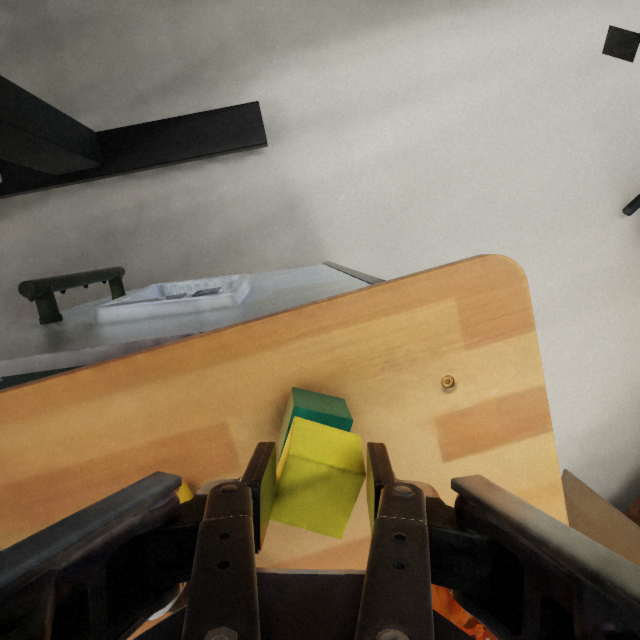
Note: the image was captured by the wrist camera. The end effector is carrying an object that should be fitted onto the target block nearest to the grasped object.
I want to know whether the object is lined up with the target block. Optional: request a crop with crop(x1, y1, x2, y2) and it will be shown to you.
crop(200, 310, 390, 500)
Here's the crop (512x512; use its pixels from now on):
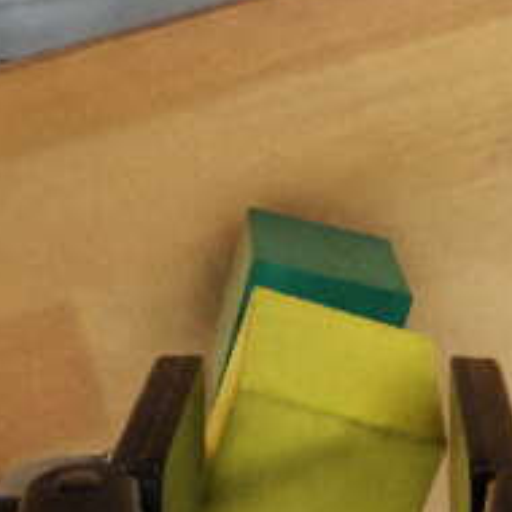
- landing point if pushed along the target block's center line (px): (308, 339)

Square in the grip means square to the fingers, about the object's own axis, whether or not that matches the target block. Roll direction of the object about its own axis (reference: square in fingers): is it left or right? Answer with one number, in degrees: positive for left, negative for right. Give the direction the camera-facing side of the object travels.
-18
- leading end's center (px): (316, 389)

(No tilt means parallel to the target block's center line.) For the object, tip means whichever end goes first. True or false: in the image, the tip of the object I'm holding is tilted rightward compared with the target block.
True
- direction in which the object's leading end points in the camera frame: [0.02, -0.24, 0.97]

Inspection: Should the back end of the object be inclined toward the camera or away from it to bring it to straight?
The back end should be inclined 3° toward the camera.

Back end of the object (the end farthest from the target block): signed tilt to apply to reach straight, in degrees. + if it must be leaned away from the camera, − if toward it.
-3°
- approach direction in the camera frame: [-0.09, -0.17, 0.98]

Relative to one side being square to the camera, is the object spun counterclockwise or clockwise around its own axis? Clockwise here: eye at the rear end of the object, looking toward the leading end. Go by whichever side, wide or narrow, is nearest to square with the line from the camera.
clockwise
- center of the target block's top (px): (312, 356)
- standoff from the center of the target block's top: 18 mm
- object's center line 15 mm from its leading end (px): (314, 445)

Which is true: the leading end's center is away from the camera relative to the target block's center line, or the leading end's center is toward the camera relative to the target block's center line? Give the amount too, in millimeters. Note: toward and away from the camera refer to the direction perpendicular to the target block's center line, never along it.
toward, 3 mm

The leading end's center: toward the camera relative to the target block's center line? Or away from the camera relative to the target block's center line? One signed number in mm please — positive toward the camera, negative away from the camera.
3
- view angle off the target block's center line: 26 degrees
